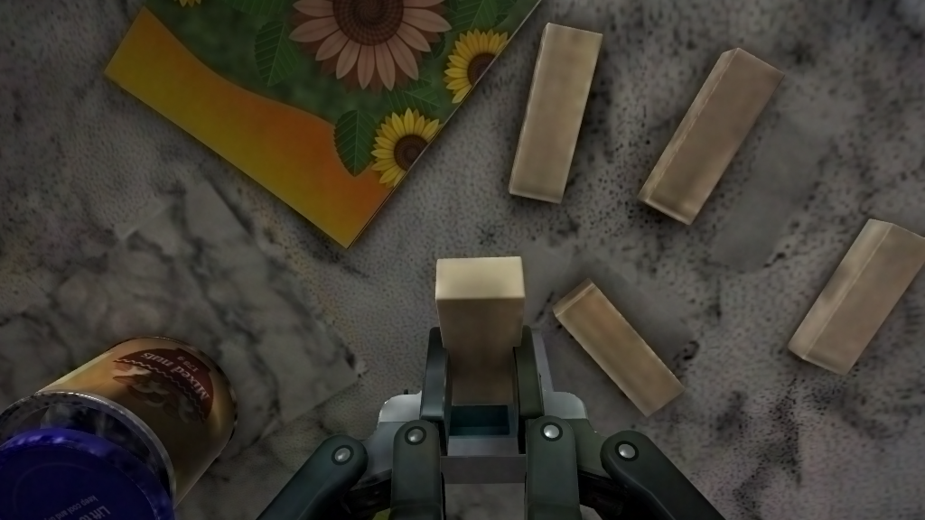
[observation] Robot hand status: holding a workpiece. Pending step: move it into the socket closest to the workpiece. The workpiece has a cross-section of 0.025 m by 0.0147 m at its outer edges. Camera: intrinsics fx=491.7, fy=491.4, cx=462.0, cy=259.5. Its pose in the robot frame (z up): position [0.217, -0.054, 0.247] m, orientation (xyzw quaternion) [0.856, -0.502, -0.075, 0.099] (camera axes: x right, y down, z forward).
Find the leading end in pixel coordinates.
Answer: (483, 388)
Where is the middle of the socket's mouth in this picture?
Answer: (477, 419)
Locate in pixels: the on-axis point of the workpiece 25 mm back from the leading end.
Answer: (482, 359)
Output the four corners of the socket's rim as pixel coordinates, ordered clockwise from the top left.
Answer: (446, 405), (507, 404), (510, 434), (444, 435)
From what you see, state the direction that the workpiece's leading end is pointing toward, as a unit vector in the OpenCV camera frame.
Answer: [0.05, 0.62, 0.78]
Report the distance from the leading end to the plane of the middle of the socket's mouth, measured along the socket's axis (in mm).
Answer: 17.8
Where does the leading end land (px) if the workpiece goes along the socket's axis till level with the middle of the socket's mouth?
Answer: (484, 419)
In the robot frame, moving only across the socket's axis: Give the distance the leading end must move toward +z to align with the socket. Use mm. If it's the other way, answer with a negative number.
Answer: -0.1
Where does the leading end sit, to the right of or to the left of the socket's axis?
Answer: Right
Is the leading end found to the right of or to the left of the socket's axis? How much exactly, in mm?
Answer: 3.0 mm right
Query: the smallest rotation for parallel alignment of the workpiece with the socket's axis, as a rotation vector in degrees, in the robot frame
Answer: [-11, 19, 0]
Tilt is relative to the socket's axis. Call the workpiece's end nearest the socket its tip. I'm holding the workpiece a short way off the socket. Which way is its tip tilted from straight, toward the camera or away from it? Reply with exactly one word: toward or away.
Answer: away
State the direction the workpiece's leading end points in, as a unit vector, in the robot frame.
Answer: [-0.68, -0.41, -0.60]
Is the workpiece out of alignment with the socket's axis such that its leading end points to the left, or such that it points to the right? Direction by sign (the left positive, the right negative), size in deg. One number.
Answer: 0
